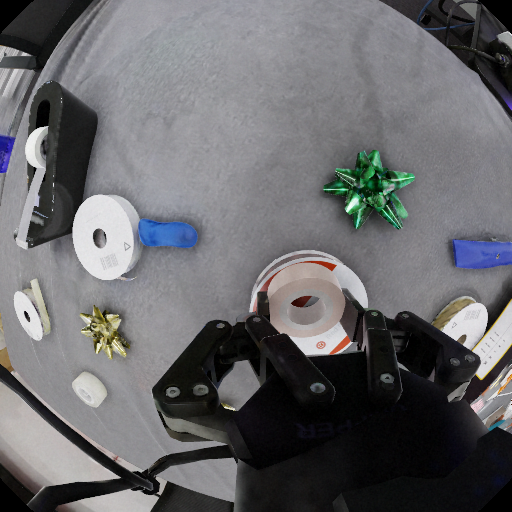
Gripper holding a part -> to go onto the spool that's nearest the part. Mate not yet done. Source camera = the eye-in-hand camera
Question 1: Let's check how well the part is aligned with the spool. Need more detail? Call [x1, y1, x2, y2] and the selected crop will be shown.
[180, 140, 470, 430]
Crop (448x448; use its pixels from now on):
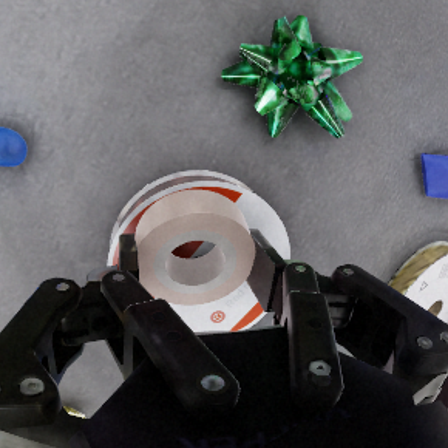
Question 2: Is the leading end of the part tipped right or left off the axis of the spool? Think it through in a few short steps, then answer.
Leading end at (191, 237)
10 mm back along its center line: (193, 251)
If it were straight, that would be at (194, 246)
The difference has a component of 1.9 px left
At about 2.23 px/mm, that's 1.9 / 2.23 = 0.9 mm
Its tail end leans asin(0.9 / 10) = 5° that way, so its leading end points right
=> Right
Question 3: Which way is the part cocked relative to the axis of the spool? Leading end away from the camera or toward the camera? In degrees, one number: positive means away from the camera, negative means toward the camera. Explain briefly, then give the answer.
If it were straight, the part would be seen about 24° from end-on
It's seen about 38° from end-on
Its tail end leans 38 - 24 = 14° away from the camera, so its leading end points toward the camera
=> -14
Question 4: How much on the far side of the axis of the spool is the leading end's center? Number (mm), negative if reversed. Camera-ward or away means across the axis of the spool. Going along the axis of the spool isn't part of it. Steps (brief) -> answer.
Leading end at (191, 237), spool at (201, 273)
Gap along the axis ≈ 9.4 mm
Pushed straight on, it lands at (189, 230)
Its miss has a component of 44.5 px toward the camera
Scale that way ≈ 1.75 px/mm
Offset = 44.5 / 1.75 = 25.4 mm
=> -25.4
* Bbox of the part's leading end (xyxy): [135, 188, 246, 278]
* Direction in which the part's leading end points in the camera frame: [0.07, -0.47, 0.88]
